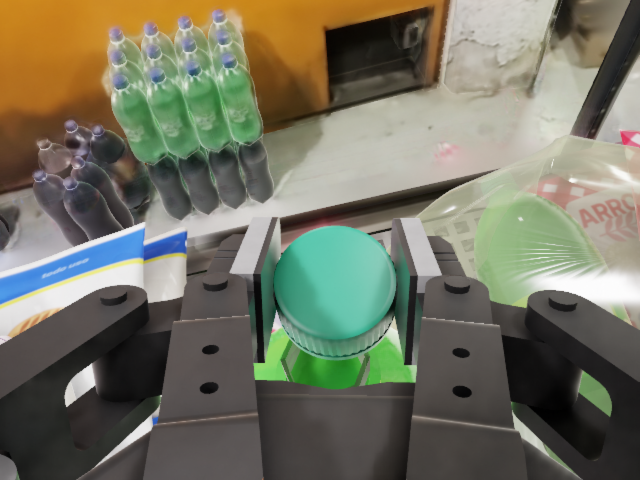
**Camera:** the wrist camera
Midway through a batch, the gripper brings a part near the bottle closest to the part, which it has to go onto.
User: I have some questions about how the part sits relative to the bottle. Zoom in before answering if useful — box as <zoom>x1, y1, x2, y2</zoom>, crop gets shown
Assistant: <zoom>230, 220, 450, 440</zoom>
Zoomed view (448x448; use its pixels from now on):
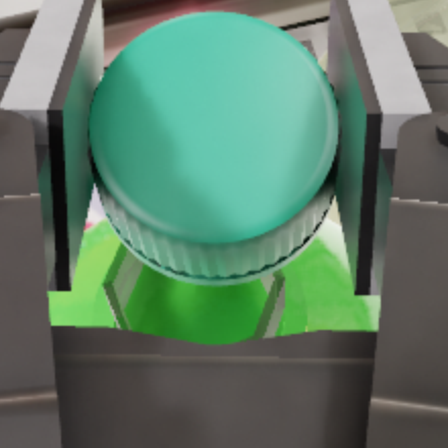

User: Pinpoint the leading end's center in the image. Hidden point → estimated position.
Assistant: (216, 167)

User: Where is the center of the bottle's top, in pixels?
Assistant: (194, 280)

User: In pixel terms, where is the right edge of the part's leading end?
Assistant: (335, 152)

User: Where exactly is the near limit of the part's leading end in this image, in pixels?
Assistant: (231, 285)

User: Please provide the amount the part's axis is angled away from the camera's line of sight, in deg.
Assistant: 20°

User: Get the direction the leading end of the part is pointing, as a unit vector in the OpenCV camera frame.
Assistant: [0.05, 0.44, 0.90]

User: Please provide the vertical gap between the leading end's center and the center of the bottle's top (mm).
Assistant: 21.2 mm

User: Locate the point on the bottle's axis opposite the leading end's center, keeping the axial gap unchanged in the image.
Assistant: (184, 219)

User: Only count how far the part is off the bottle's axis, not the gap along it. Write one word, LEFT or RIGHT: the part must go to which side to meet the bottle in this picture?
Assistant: LEFT

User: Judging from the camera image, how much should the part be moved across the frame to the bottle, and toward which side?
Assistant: 4.9 mm toward the left

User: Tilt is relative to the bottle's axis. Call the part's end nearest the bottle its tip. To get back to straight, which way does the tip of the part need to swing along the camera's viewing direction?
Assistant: Toward the camera

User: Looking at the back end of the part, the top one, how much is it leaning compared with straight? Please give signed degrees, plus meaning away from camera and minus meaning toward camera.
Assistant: -6°

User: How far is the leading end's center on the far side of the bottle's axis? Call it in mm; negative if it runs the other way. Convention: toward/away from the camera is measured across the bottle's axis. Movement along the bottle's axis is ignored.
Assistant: +6.8

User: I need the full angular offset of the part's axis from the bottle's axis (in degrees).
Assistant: 6°
